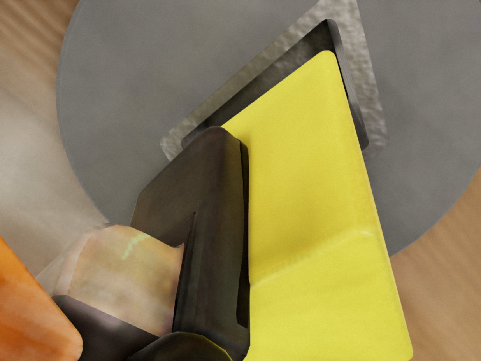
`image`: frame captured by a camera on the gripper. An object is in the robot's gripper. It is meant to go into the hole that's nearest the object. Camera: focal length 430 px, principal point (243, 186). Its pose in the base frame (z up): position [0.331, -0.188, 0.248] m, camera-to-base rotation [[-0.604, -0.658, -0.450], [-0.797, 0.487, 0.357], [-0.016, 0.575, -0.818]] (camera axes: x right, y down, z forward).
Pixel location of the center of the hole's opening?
(274, 144)
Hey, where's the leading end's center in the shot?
(267, 166)
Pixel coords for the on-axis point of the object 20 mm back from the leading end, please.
(266, 241)
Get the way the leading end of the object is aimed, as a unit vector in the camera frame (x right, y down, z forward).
[0.05, -0.67, 0.74]
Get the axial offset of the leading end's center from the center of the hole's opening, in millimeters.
8.3
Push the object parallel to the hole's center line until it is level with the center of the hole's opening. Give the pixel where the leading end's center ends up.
(266, 146)
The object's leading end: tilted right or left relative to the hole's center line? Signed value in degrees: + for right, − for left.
2
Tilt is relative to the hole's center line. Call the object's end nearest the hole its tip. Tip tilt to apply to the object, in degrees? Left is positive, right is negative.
+2°
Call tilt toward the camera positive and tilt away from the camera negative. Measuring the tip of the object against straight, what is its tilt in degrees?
+7°
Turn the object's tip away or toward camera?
away
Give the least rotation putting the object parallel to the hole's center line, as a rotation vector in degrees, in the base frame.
[6, 4, 0]
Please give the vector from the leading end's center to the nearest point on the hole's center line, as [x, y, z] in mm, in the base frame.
[-0.7, -1.8, 0.0]
